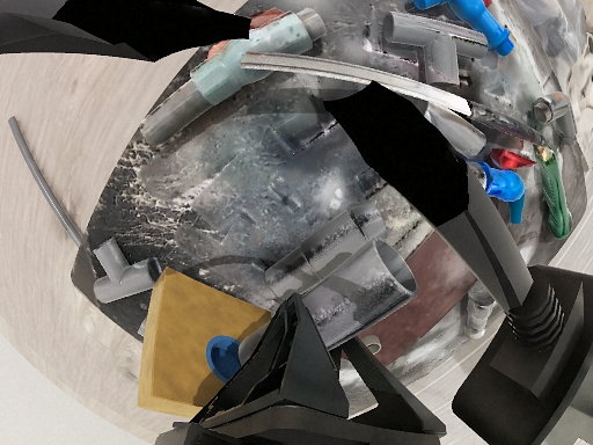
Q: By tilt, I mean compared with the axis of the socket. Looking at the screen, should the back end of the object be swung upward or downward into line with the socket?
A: upward
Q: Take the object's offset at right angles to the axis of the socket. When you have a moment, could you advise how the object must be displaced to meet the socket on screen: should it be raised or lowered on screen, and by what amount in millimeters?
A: Raised, 9.7 mm
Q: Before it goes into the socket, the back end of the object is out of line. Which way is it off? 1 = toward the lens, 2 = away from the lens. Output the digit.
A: 1
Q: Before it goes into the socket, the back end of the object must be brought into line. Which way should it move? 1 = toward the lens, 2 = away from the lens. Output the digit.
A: 2
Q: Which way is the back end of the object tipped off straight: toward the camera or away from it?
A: The back end is tipped toward the camera.
